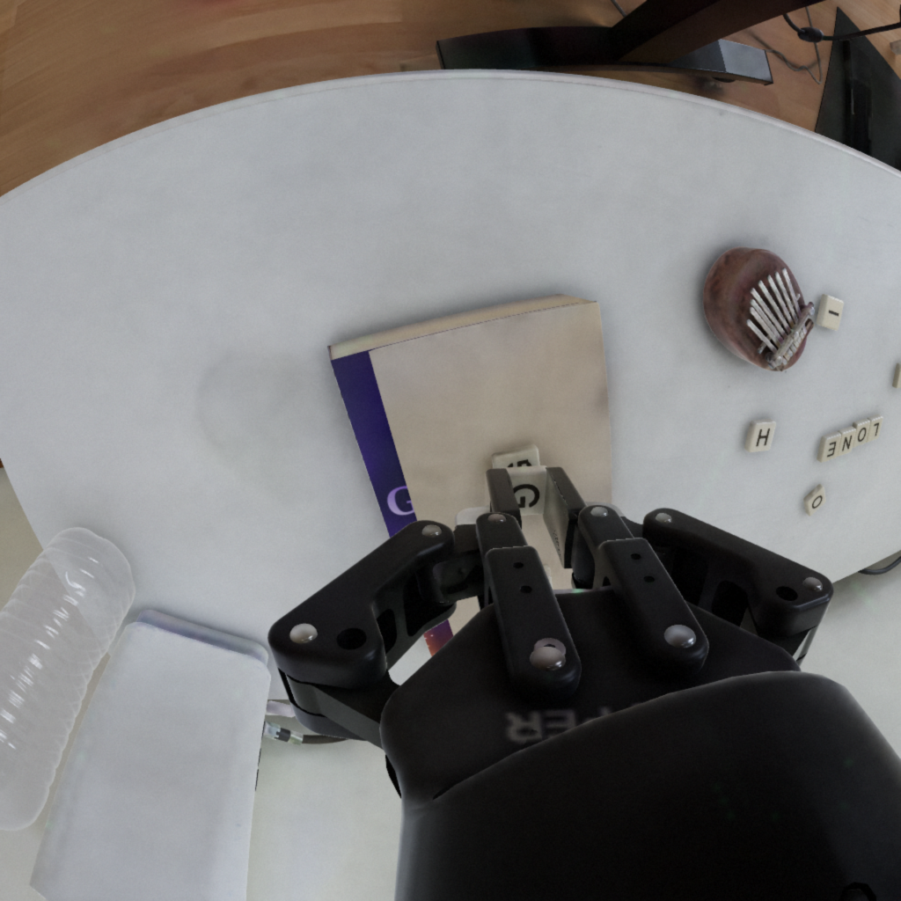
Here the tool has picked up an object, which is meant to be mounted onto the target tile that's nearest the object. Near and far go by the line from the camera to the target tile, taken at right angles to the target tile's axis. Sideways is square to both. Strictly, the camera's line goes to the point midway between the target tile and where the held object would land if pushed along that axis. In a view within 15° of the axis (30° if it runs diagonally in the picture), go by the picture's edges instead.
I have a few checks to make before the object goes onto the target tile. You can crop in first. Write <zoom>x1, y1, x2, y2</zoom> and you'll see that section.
<zoom>460, 420, 570, 530</zoom>
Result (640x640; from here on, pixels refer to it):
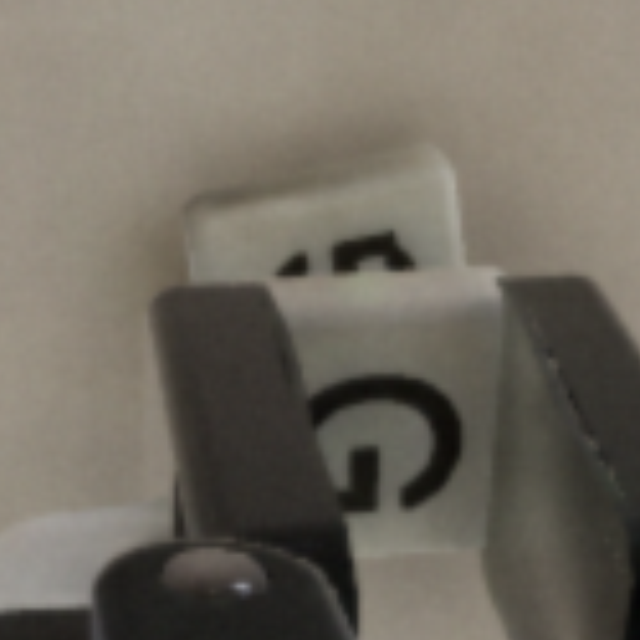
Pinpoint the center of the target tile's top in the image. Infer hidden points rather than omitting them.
(339, 310)
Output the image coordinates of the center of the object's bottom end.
(358, 399)
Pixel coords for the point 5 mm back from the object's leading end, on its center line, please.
(370, 439)
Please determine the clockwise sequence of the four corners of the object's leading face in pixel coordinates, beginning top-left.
(213, 279), (509, 261), (493, 510), (212, 529)
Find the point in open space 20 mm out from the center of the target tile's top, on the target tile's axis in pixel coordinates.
(412, 460)
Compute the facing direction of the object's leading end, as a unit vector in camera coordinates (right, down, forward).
[-0.02, -0.45, 0.89]
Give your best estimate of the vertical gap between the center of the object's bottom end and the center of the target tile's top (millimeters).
14.7 mm
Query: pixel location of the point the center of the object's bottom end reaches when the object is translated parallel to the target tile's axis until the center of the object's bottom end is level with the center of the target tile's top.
(307, 292)
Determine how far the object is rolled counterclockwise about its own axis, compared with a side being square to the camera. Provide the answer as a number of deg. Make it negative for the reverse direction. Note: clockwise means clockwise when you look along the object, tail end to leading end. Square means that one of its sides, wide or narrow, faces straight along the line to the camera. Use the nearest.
-16
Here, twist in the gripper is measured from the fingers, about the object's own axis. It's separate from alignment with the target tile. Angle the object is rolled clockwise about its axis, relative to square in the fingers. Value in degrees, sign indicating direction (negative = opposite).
-1
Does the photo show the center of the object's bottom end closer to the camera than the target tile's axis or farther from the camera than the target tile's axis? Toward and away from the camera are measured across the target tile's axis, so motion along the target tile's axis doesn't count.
Closer
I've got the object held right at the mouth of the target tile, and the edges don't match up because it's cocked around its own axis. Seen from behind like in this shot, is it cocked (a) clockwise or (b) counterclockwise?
a
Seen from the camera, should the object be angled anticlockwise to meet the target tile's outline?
Yes
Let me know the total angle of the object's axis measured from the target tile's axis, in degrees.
5°
